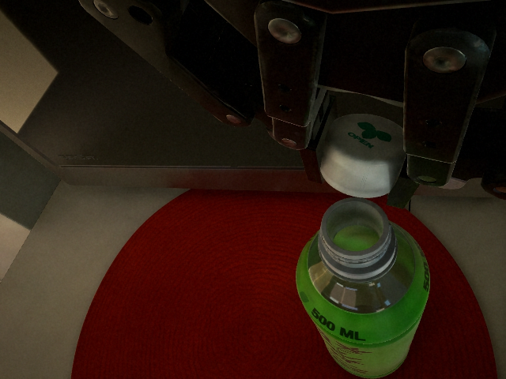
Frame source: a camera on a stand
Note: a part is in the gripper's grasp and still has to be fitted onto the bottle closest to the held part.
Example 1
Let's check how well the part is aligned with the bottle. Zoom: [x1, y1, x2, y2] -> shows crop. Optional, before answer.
[270, 40, 490, 260]
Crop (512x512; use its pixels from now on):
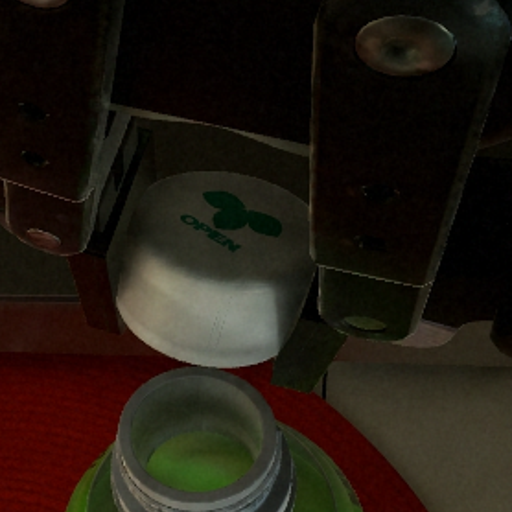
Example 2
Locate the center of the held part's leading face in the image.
(205, 306)
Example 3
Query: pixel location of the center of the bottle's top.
(195, 431)
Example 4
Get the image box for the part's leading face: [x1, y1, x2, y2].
[114, 250, 299, 371]
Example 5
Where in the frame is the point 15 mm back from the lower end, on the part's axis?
(224, 233)
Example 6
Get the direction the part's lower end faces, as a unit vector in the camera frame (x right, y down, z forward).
[0.00, 0.71, 0.70]
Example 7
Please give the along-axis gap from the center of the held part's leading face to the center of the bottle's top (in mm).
9.8 mm
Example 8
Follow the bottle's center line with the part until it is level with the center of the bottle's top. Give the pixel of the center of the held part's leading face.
(207, 338)
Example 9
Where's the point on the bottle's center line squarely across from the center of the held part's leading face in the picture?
(192, 403)
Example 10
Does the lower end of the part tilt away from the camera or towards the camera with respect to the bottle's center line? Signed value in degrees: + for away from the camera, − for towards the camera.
-14
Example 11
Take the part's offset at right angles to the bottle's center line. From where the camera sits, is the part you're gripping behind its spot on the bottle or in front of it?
Behind
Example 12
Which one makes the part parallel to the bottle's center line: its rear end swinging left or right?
left
